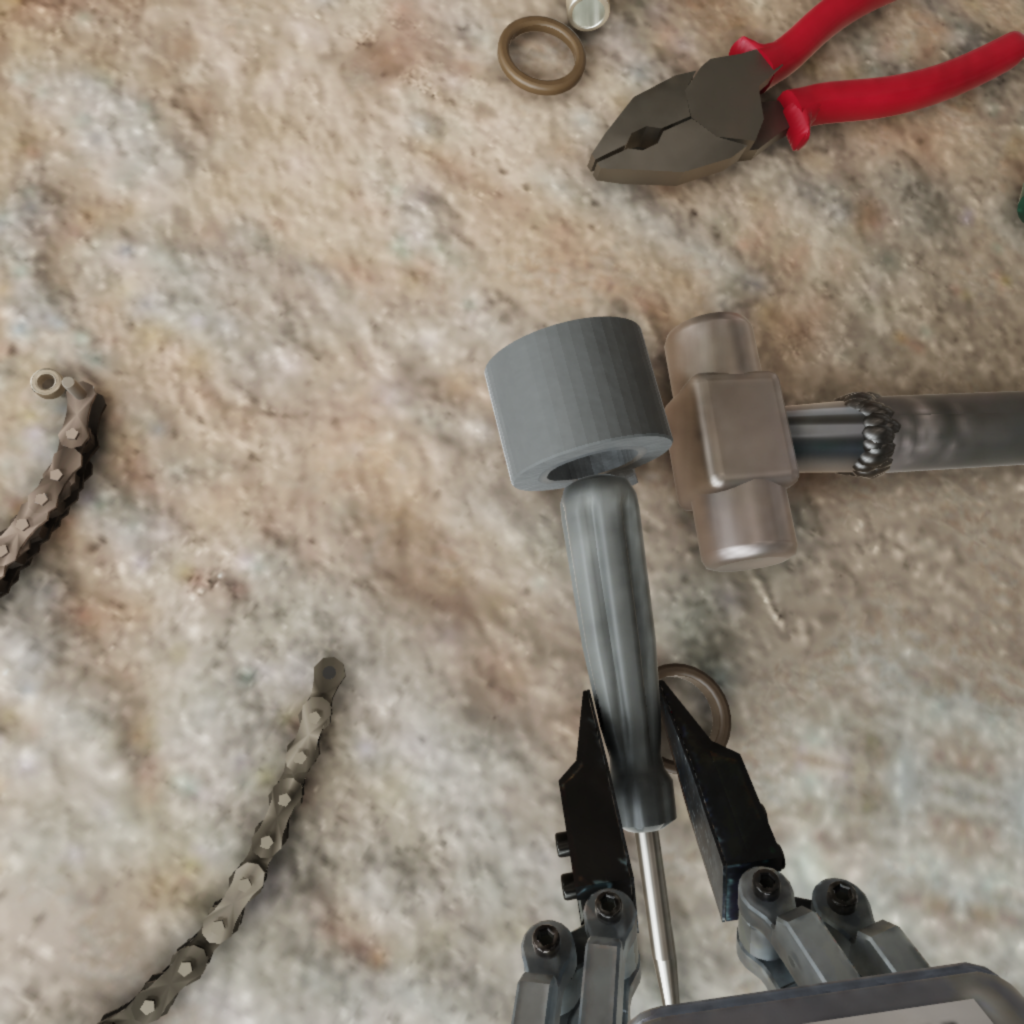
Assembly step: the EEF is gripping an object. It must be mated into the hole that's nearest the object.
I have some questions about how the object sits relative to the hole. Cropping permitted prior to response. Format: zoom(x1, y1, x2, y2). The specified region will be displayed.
zoom(370, 370, 810, 810)
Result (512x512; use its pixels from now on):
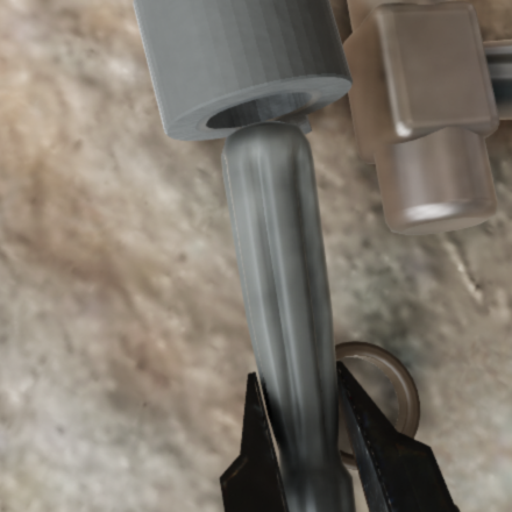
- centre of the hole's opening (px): (258, 111)
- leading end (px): (261, 126)
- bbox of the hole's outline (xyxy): [205, 92, 312, 128]
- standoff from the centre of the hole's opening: 2.7 mm
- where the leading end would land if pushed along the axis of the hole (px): (258, 115)

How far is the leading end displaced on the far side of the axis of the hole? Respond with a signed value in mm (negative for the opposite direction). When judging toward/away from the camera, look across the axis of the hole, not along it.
4.7

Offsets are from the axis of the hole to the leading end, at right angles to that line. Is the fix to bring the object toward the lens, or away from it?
Toward the lens, 4.7 mm.
